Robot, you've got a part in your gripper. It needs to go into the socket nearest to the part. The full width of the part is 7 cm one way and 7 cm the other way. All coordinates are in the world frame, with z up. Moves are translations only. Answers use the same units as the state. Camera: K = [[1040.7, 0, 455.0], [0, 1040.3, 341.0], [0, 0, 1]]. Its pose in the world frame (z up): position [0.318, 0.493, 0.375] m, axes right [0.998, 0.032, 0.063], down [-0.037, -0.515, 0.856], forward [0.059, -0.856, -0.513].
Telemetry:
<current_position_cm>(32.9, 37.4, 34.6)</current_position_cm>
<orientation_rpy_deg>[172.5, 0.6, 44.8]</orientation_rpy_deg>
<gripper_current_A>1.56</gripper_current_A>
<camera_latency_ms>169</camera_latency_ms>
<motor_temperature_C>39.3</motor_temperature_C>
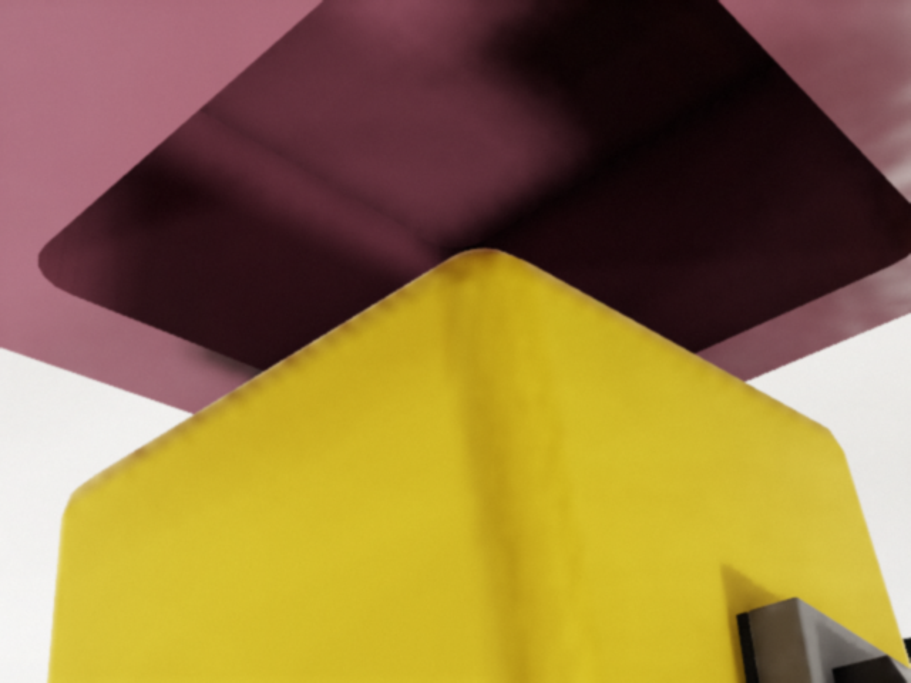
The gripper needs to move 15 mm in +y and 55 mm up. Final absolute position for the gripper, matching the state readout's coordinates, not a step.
(32.9, 38.9, 40.1)
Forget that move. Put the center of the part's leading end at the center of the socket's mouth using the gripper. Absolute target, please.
(33.3, 39.7, 33.4)
